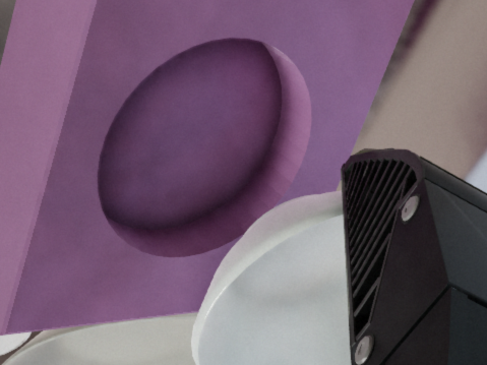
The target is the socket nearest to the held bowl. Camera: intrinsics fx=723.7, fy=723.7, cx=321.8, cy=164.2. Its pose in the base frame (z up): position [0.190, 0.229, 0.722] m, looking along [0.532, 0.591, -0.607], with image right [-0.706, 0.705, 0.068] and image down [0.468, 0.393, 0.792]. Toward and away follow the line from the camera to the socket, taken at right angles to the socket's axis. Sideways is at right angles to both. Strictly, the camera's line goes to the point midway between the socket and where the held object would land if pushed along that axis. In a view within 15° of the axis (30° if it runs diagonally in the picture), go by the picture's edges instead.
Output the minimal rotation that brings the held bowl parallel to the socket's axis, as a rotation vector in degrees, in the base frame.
[-6, -14, 0]
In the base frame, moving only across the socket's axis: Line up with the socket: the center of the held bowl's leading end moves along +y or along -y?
-y
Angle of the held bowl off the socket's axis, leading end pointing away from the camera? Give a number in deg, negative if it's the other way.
2
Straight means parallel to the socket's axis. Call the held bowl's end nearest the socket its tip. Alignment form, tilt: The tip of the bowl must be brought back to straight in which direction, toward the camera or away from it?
The tip must be brought back 2° toward the camera.
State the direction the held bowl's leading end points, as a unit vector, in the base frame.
[0.35, -0.14, -0.93]
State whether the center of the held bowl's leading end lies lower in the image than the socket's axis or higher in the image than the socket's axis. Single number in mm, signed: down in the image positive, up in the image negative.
3.4
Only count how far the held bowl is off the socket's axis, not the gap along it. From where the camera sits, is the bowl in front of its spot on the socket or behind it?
behind
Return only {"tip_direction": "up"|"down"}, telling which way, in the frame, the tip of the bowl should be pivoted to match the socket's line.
{"tip_direction": "down"}
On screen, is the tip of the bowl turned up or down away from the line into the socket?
up
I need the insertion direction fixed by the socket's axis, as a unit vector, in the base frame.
[0.56, -0.23, -0.80]
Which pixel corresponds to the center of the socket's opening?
[214, 154]
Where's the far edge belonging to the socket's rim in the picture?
[273, 207]
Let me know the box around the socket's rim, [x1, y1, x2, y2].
[97, 38, 310, 256]
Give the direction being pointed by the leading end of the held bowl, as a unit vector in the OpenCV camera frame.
[-0.40, -0.62, 0.67]
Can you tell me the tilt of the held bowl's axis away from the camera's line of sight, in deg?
52°
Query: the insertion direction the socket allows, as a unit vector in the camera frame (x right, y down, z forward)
[-0.61, -0.46, 0.64]
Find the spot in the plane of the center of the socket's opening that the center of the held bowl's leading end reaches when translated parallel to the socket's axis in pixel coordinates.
[257, 209]
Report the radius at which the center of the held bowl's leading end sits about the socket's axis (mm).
27.1 mm
